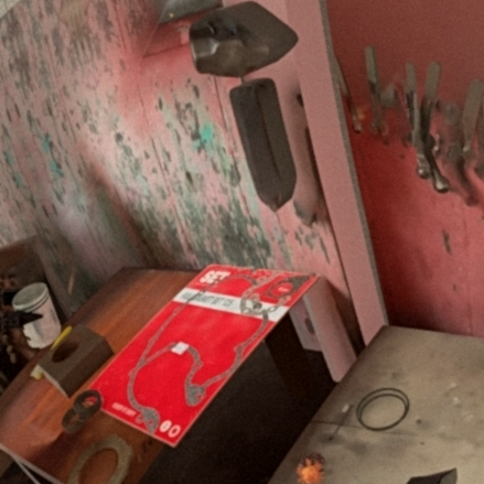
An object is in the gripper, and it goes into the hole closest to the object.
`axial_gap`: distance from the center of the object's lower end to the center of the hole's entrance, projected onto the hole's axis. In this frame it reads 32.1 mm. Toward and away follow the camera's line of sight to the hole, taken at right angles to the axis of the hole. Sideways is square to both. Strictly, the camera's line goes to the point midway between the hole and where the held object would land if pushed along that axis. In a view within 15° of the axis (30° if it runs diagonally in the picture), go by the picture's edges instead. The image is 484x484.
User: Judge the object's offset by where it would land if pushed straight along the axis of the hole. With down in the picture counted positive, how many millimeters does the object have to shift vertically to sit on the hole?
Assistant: -16.5 mm
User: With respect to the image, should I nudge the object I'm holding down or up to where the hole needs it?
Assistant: up
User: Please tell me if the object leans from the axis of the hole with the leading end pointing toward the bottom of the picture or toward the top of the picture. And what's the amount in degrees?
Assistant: Down, 9°
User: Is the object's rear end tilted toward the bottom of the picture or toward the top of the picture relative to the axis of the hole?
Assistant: Up
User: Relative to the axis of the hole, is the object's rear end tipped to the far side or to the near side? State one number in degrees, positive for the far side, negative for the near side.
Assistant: -8
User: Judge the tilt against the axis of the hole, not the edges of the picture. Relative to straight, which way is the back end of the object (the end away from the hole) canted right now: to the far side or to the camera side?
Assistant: Camera side
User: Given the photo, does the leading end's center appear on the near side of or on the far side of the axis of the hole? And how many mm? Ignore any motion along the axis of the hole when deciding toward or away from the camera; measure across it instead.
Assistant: Can't tell exactly from this view: probably between 6.0 mm to the far side and 24.0 mm to the far side. A closer look or another angle would help.
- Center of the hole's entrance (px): x=66, y=349
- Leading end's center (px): x=45, y=335
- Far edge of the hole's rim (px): x=62, y=343
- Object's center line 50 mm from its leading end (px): x=33, y=306
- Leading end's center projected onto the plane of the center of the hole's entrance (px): x=56, y=353
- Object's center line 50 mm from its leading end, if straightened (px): x=28, y=307
